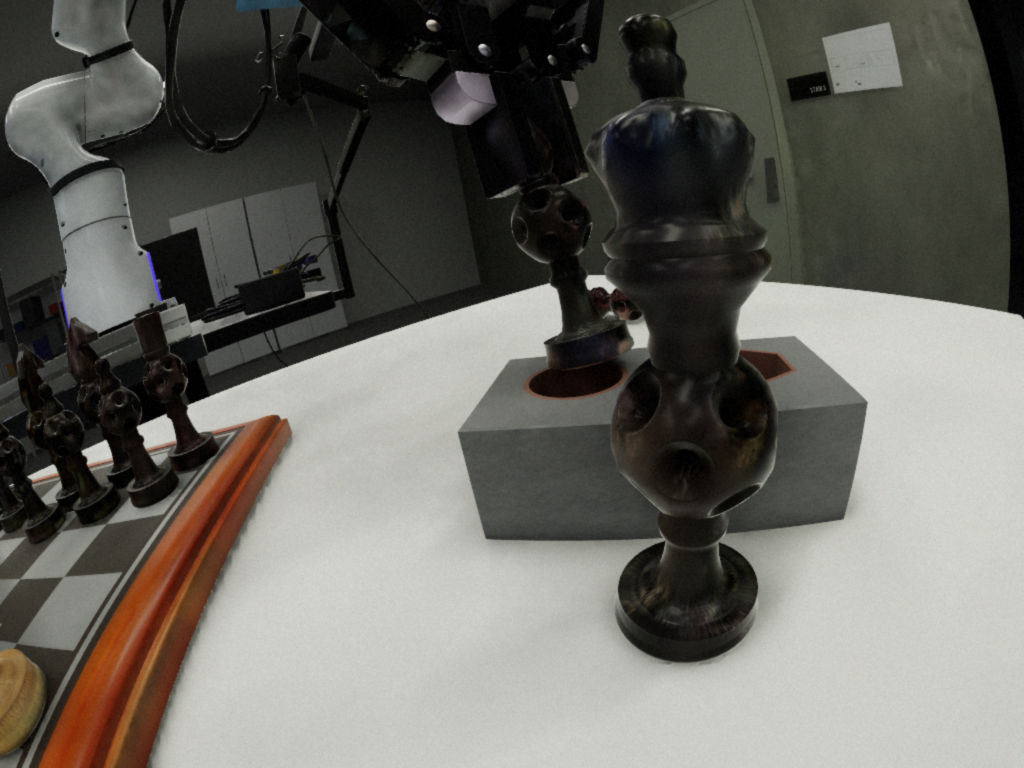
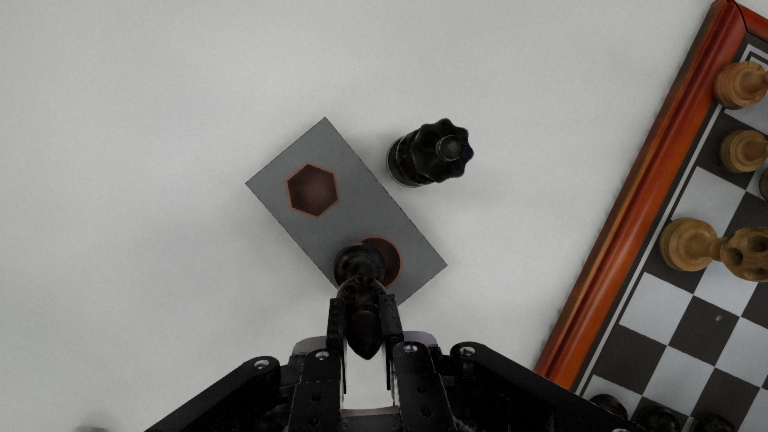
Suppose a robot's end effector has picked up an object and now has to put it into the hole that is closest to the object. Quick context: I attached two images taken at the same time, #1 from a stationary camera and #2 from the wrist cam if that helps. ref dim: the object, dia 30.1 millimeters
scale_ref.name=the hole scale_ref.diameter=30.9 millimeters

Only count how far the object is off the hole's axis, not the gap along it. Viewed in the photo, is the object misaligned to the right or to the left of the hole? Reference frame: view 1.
Right
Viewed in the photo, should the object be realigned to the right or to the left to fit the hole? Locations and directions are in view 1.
Left
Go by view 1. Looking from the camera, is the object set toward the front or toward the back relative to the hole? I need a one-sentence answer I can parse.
It is set toward the back.
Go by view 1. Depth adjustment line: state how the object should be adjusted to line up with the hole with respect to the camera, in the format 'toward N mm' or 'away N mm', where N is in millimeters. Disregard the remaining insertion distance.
toward 6.6 mm
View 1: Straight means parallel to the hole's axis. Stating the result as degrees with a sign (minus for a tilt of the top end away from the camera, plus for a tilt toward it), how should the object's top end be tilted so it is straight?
+8°
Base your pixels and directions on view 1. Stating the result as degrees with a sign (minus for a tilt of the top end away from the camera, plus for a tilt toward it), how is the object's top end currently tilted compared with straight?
-8°
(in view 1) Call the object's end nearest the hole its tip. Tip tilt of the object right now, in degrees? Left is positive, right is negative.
-8°
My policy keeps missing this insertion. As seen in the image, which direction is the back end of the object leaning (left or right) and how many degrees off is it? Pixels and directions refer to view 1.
Left, 8 degrees
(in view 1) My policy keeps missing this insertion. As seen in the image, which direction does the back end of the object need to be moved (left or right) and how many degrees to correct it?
Right, 8 degrees
